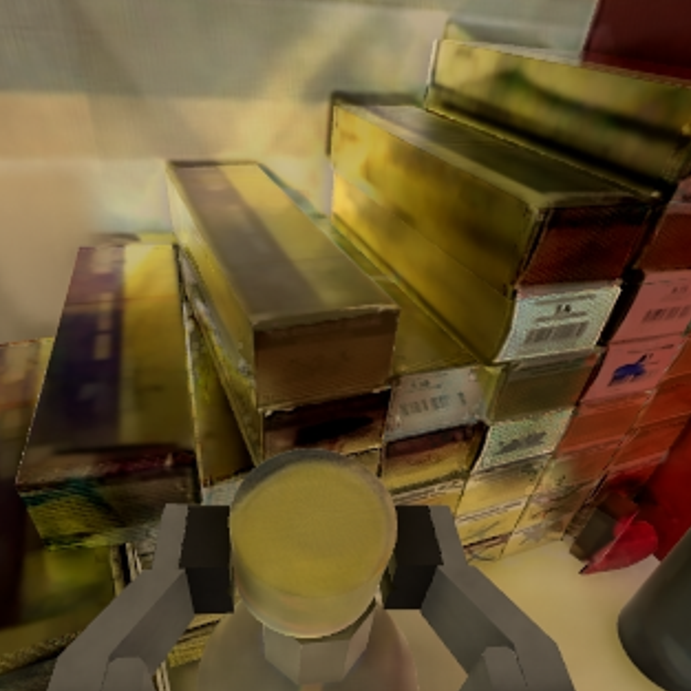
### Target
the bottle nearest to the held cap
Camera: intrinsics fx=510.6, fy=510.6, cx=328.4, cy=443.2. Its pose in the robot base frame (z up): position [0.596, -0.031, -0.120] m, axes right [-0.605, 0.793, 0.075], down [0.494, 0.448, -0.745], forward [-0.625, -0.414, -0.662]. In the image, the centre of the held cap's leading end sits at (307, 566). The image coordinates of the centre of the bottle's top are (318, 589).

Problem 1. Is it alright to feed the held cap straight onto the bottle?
No. Swing the held cap's back end 10° away from the camera, pivoting on its lower end. Shift the held cap 3.2 mm right and 2.4 mm toward the camera. Then guide it straight on.
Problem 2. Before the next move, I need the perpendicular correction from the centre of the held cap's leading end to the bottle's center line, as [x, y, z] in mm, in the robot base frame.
[0.2, 4.0, 0.0]
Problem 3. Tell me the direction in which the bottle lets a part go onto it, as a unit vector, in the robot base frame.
[0.00, 0.00, -1.00]
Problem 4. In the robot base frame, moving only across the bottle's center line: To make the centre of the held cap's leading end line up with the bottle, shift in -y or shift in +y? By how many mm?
+y, 4.0 mm
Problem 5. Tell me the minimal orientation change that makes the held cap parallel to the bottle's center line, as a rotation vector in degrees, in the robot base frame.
[7, -8, 0]
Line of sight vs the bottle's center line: 33°
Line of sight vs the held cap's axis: 24°
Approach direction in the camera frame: [-0.08, 0.75, 0.66]
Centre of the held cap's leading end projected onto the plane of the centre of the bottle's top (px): (305, 580)
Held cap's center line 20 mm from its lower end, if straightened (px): (311, 510)
